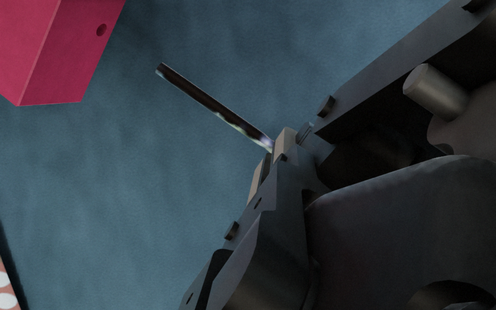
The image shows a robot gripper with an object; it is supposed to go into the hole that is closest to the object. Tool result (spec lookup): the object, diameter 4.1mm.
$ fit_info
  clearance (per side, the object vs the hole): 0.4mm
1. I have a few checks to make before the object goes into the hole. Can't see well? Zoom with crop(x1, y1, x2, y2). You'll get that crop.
crop(60, 0, 260, 200)
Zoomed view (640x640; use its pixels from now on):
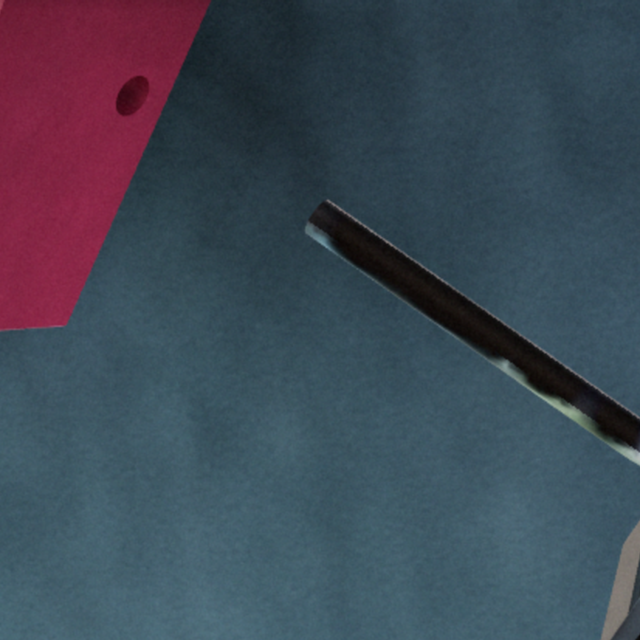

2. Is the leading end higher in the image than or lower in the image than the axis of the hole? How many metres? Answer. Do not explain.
Higher, 0.0007 m

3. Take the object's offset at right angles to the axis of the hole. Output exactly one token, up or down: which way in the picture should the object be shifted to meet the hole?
down

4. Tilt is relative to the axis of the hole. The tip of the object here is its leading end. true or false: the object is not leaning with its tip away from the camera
true

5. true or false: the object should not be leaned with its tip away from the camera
false

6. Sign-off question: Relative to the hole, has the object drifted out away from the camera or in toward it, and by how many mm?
In toward the camera, 3.3 mm

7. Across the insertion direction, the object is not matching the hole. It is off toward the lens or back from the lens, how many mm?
Toward the lens, 3.3 mm.

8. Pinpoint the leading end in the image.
(317, 216)

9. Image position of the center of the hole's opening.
(132, 95)

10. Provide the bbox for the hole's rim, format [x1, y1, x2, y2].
[115, 75, 149, 116]

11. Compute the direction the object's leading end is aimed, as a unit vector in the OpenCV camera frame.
[-0.82, -0.57, 0.04]

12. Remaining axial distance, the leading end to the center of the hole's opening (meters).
0.0276 m

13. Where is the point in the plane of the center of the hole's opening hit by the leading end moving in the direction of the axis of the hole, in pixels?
(121, 79)
